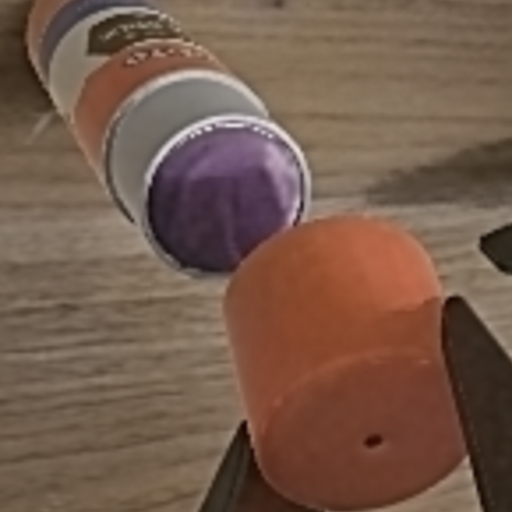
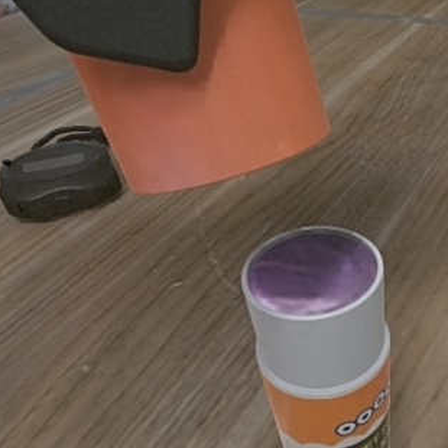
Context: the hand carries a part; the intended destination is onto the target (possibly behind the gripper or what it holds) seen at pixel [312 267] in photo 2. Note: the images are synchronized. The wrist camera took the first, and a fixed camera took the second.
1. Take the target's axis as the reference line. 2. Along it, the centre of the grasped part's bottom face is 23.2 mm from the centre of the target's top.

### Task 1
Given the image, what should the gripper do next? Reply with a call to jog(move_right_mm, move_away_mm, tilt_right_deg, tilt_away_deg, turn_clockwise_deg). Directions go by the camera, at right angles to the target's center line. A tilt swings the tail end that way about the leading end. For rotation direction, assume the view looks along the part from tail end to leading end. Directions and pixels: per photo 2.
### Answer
jog(8.4, 1.7, 8, -16, 0)
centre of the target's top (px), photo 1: x=226, y=200
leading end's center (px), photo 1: x=329, y=300
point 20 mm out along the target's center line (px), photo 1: x=273, y=255
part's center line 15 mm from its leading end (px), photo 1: x=355, y=382
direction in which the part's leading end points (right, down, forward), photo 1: [-0.20, -0.42, 0.89]
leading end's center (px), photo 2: x=233, y=155
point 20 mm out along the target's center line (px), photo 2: x=297, y=162
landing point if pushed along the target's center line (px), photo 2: x=264, y=282
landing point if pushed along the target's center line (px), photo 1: x=271, y=233
